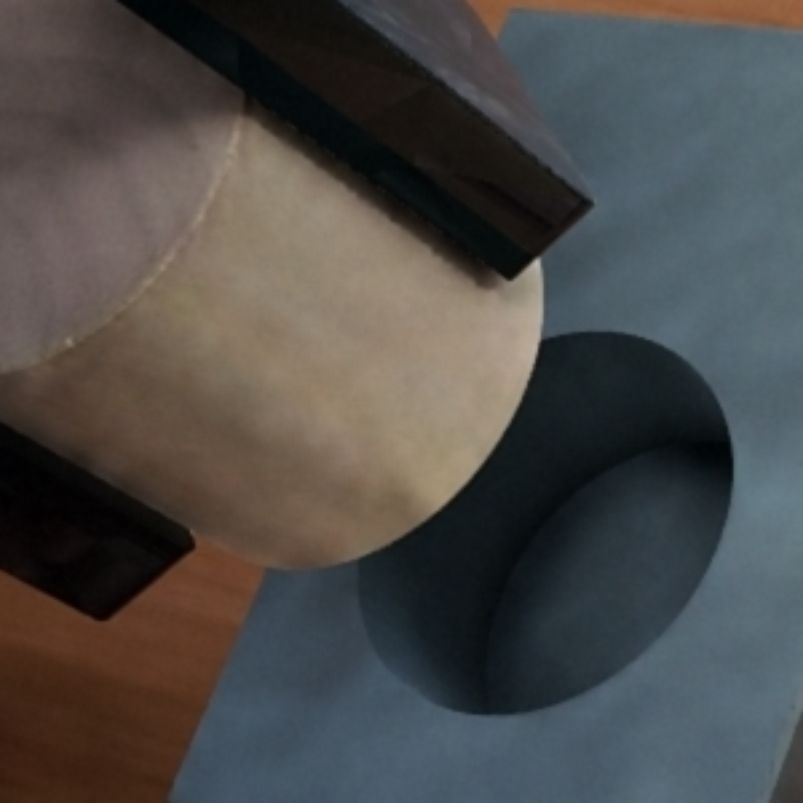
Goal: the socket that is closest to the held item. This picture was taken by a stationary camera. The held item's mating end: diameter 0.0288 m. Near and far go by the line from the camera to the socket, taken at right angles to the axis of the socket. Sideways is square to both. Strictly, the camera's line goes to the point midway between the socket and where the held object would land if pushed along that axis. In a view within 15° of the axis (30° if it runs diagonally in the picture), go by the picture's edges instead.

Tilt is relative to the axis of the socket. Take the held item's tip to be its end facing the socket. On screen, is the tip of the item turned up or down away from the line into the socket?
up

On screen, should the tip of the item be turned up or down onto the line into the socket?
down
